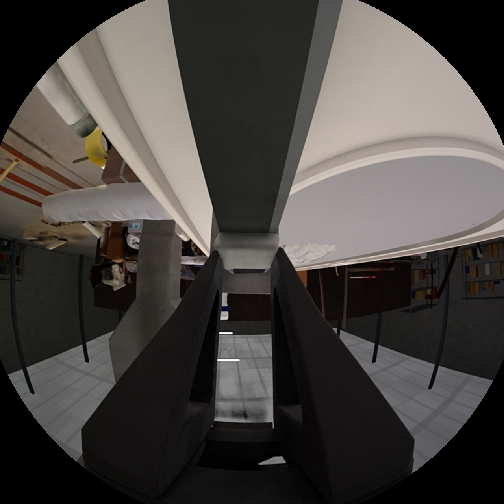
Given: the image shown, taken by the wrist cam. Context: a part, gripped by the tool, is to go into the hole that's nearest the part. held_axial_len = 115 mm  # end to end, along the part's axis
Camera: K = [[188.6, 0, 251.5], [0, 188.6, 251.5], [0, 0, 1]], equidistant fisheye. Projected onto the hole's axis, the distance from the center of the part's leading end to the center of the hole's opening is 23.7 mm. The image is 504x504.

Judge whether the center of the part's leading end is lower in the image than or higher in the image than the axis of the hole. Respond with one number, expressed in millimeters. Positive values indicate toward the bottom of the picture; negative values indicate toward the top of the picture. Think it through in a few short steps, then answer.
Leading end at [247, 264], hole at [248, 266]
Gap along the axis ≈ 23.7 mm
Pushed straight in, it lands at [248, 267]
Its miss has a component of 0.5 px toward the bottom of the picture
Scale that way ≈ 1.7 px/mm
Offset = 0.5 / 1.7 = 0.3 mm
So: 0.3
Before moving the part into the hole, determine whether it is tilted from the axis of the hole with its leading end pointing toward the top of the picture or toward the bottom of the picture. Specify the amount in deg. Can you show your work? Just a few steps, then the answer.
Leading end at [247, 264]
50 mm back along its center line: [249, 199]
If it were straight, that would be at [242, 245]
The difference has a component of 47.1 px toward the top of the picture
At about 4.6 px/mm, that's 47.1 / 4.6 = 10.2 mm
Its tail end leans asin(10.2 / 50) = 12° that way, so its leading end points toward the bottom of the picture
So: down, 12°
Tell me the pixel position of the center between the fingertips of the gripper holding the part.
[246, 257]
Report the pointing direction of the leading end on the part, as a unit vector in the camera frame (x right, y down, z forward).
[-0.03, 0.34, 0.94]
